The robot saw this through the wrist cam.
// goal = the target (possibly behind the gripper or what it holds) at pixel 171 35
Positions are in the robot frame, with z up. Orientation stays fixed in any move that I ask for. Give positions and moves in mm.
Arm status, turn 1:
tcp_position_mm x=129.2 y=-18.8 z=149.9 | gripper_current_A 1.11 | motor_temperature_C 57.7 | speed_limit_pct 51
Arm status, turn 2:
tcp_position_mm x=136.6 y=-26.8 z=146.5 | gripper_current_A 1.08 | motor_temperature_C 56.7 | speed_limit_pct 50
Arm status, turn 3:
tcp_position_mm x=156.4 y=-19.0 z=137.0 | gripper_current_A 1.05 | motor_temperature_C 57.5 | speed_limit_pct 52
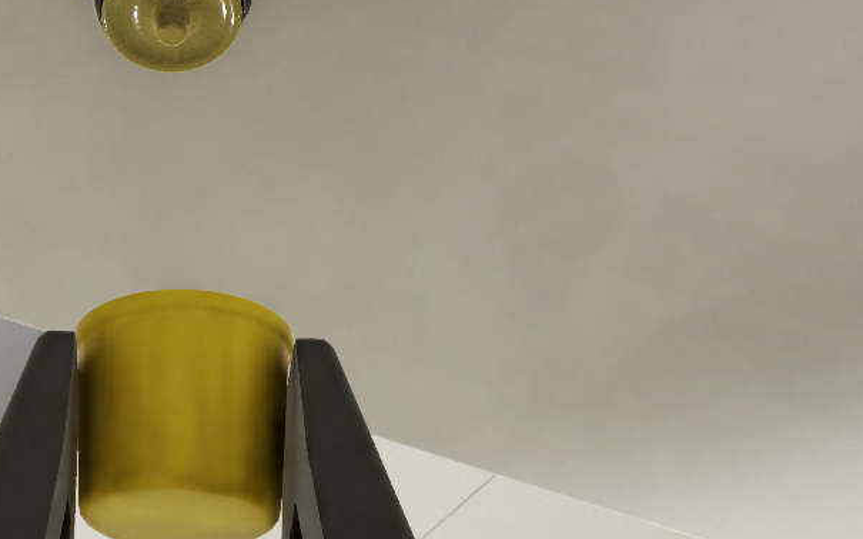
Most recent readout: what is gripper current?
1.05 A
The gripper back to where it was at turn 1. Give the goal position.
x=129.2 y=-18.8 z=149.9
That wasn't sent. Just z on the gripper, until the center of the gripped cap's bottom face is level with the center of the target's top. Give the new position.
x=156.4 y=-19.0 z=100.0
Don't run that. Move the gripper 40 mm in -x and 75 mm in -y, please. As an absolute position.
x=116.4 y=-94.0 z=137.0
